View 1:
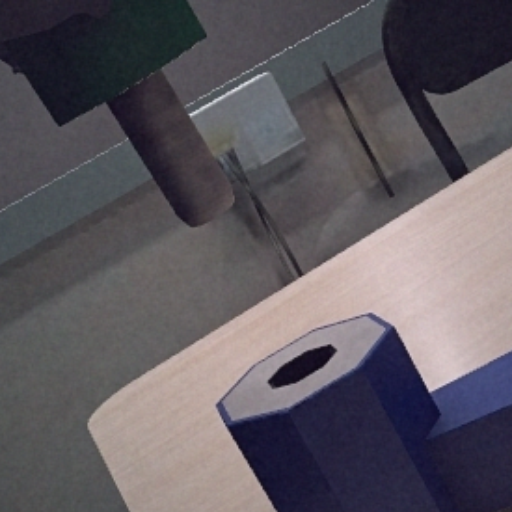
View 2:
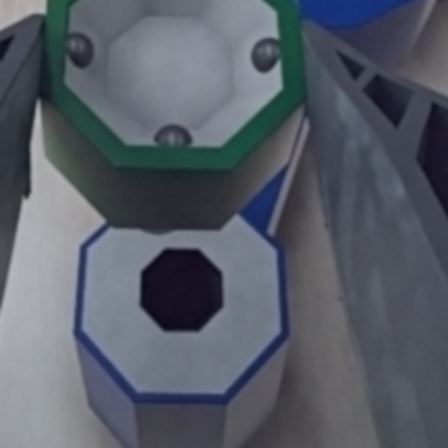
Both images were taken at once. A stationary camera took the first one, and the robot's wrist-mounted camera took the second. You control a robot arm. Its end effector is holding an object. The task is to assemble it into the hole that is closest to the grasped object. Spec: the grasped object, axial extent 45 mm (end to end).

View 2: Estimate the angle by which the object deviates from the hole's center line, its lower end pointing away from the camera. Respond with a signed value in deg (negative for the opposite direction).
3

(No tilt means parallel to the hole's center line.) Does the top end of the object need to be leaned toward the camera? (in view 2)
No

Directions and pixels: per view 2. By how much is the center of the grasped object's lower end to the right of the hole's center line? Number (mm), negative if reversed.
-3

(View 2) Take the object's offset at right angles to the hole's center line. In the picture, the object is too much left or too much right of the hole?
Too much left

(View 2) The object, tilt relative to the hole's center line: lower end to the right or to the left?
left
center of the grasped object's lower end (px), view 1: (212, 214)
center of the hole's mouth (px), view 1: (301, 366)
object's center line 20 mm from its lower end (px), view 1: (154, 120)
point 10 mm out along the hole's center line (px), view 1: (276, 321)
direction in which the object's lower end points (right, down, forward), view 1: [0.49, 0.81, 0.31]
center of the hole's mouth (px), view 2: (181, 289)
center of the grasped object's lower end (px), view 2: (157, 203)
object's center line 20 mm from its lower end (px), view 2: (163, 142)
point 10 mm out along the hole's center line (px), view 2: (181, 265)
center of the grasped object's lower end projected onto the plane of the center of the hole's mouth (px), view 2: (161, 290)
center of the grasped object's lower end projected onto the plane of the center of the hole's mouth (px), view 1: (296, 363)

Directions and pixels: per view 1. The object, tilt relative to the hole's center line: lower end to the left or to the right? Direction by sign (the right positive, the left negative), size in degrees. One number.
2

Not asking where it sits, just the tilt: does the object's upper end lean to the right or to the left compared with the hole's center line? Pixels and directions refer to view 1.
left
